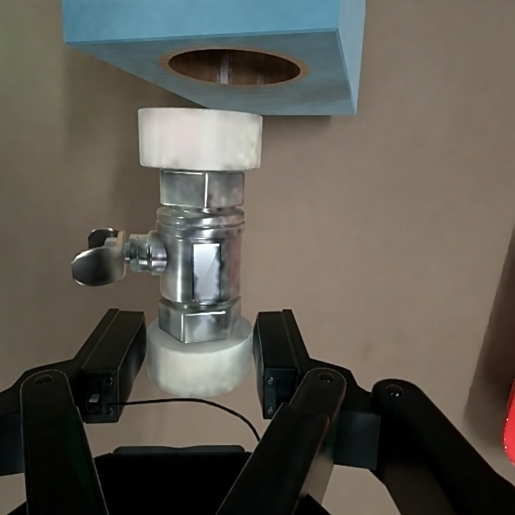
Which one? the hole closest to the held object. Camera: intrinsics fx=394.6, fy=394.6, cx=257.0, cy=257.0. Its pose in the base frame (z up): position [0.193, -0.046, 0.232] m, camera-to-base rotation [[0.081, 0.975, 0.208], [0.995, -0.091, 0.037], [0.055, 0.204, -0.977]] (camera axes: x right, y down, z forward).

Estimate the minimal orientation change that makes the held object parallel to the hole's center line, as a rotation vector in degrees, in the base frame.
[0, -4, 0]
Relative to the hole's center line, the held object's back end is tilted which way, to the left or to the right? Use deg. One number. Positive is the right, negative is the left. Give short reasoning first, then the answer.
Leading end at [201, 113]
50 mm back along its center line: [201, 249]
If it were straight, that would be at [199, 251]
The difference has a component of 1.0 px to the right
At about 2.61 px/mm, that's 1.0 / 2.61 = 0.4 mm
Its back end leans asin(0.4 / 50) = 0° that way
Answer: 0
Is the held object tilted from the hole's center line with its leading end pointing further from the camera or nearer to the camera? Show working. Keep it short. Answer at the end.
If it were straight, the held object would be seen about 82° from end-on
It's seen about 86° from end-on
Its back end leans 86 - 82 = 4° further from the camera, so its leading end points nearer to the camera
Answer: nearer
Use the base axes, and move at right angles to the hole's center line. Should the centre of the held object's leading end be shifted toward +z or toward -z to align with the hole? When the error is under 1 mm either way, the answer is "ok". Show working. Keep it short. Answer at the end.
Move to the right ≈ 11.3 mm, along [0.12, 0.99, -0.05]
Move further from the camera ≈ -3.0 mm, along [-0.01, -0.05, -1.00]
z: 11.3 × -0.05 + -3.0 × -1.0 = 2.4 mm
Answer: +z
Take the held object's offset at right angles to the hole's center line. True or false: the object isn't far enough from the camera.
False
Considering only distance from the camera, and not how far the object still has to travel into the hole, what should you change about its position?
Move it closer to the camera
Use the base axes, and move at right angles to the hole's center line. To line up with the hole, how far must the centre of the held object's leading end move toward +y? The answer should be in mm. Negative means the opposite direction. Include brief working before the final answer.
Move to the right ≈ 11.3 mm, along [0.12, 0.99, -0.05]
Move further from the camera ≈ -3.0 mm, along [-0.01, -0.05, -1.00]
y: 11.3 × 0.99 + -3.0 × -0.05 = 11.3 mm
Answer: 11.3
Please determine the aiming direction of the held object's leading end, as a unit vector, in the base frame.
[-0.99, 0.12, 0.07]
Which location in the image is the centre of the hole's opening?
[235, 69]
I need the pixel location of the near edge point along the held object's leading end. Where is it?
[199, 108]
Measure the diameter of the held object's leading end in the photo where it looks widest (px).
125
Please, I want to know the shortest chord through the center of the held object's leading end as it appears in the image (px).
9
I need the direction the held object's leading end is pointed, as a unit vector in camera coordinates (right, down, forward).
[0.04, -0.96, -0.27]
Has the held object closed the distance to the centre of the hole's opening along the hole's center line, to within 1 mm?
no
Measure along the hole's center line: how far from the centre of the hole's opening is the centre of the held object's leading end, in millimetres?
14.7 mm
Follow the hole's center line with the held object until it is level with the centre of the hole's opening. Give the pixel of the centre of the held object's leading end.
[202, 69]
